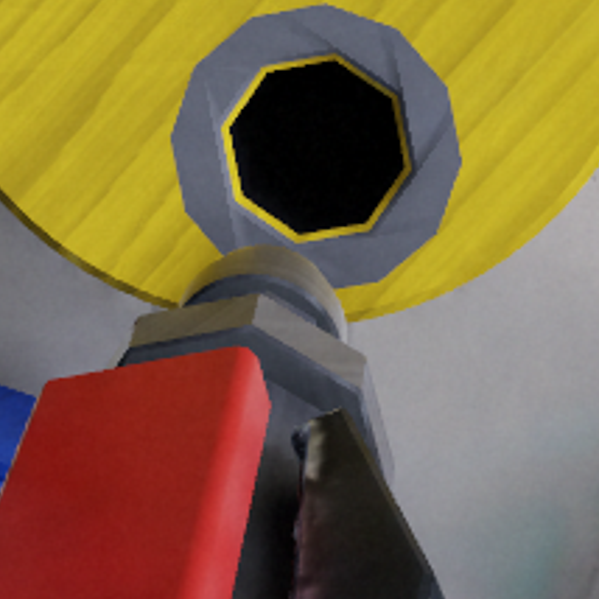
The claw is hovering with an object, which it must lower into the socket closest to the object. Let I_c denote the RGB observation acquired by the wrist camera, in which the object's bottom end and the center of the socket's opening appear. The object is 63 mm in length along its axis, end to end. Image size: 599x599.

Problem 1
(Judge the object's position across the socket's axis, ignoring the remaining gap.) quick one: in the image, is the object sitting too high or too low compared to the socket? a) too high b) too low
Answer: b

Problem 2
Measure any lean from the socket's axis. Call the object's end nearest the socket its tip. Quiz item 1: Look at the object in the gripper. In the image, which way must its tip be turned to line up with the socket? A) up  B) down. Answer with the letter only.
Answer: B

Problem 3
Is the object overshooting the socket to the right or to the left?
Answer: left
